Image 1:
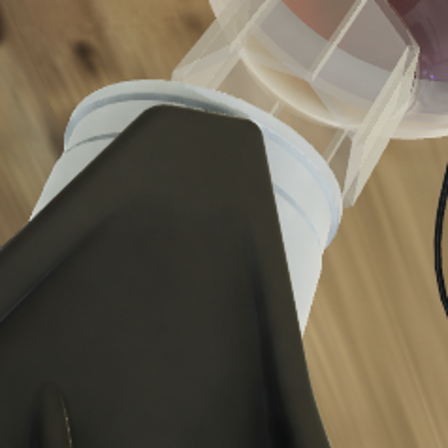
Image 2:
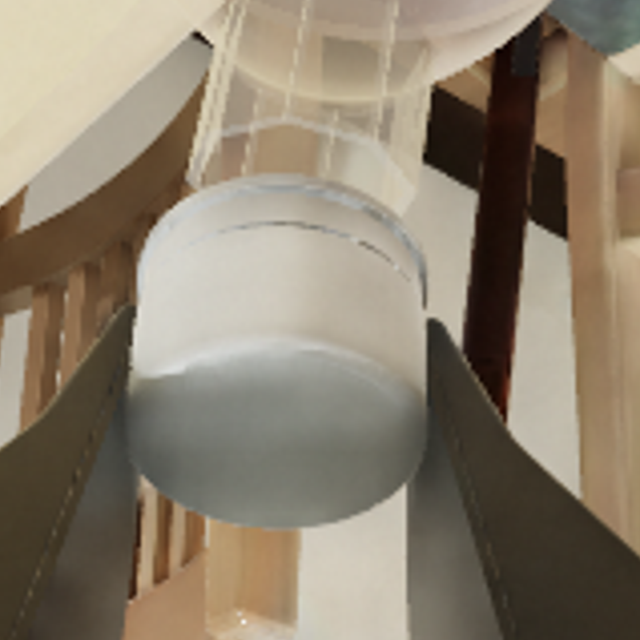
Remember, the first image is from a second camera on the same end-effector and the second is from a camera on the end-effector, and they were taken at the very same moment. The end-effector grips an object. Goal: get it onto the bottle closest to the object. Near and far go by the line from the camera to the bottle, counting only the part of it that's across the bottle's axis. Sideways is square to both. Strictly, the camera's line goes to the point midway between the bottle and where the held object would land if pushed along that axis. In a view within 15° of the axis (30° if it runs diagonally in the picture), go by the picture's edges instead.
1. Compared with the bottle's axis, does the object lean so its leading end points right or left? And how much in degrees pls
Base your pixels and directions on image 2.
Left, 6°
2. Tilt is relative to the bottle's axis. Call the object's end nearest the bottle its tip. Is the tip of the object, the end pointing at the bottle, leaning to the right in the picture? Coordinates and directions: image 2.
No
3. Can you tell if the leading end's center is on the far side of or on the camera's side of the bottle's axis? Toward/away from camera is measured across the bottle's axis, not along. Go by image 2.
Far side
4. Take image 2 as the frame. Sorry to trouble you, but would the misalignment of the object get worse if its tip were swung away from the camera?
Yes
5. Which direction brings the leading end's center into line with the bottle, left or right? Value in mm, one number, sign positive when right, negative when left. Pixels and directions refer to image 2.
+0.1
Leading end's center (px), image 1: (203, 171)
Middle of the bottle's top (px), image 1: (260, 138)
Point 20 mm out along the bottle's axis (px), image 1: (183, 248)
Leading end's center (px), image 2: (282, 280)
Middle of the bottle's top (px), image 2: (300, 187)
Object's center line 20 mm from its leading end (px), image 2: (277, 421)
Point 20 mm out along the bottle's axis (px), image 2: (271, 345)
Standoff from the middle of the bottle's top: 10.3 mm
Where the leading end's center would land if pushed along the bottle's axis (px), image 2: (296, 202)
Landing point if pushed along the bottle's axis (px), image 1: (242, 119)
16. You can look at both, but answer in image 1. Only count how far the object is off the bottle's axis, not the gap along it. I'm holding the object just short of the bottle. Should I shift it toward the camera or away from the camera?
I should shift it away from the camera.
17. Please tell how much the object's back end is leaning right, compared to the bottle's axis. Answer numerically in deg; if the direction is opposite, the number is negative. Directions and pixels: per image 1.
+13
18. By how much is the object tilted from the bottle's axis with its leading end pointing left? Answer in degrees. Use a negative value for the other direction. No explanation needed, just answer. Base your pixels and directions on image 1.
+13
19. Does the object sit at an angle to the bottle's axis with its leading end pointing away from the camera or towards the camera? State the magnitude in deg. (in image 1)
Towards, 9°
